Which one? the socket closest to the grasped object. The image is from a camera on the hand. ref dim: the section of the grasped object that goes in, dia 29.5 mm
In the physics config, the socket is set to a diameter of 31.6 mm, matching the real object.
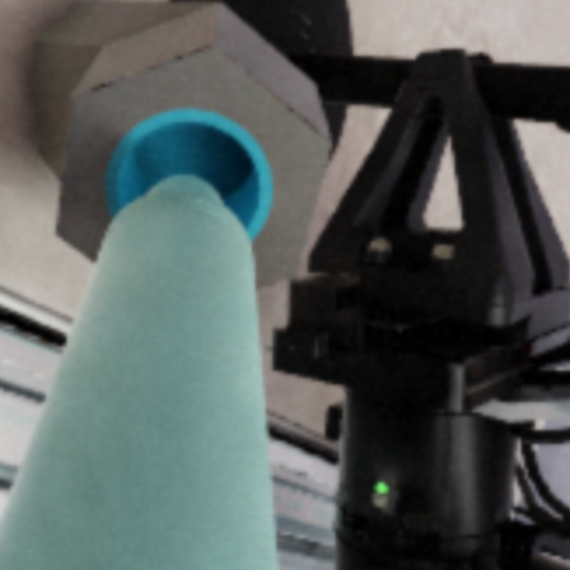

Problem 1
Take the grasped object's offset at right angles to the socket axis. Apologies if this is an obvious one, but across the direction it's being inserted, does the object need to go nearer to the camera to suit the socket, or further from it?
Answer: nearer
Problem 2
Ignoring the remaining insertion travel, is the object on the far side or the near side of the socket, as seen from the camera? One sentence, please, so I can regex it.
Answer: It is on the far side.
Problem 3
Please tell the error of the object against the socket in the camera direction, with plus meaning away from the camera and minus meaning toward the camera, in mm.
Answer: +3.8 mm
